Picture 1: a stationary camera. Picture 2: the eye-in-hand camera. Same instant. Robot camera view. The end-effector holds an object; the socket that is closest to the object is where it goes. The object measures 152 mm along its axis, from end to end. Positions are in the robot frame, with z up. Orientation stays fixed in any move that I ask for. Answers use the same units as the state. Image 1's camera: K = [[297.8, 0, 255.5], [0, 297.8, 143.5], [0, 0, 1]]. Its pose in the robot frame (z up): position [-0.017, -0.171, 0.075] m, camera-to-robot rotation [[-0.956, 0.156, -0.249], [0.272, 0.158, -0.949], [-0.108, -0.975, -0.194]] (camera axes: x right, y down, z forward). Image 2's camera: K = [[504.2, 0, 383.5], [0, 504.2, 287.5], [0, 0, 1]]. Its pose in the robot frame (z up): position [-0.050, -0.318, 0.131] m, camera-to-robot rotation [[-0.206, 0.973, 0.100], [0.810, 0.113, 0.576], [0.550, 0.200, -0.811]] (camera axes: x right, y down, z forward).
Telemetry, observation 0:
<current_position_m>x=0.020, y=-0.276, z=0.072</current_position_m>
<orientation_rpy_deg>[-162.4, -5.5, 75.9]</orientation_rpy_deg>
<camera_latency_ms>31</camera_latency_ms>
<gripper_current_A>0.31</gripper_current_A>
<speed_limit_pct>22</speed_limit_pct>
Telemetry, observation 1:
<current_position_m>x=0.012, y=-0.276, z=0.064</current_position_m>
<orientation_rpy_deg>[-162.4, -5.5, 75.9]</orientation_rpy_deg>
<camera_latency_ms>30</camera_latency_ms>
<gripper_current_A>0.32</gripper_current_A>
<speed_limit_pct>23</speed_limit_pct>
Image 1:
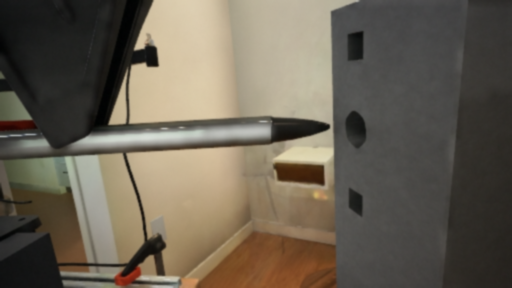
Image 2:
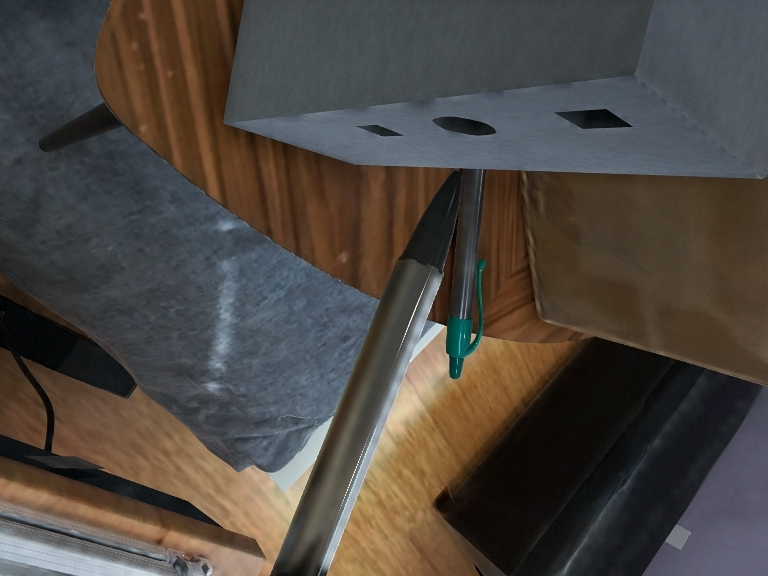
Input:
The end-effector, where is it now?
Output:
x=0.012, y=-0.276, z=0.064
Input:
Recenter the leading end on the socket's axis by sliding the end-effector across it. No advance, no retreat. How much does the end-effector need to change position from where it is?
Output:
x=0.000, y=0.001, z=-0.002
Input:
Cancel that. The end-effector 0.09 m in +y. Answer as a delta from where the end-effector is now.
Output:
x=0.000, y=0.090, z=0.000
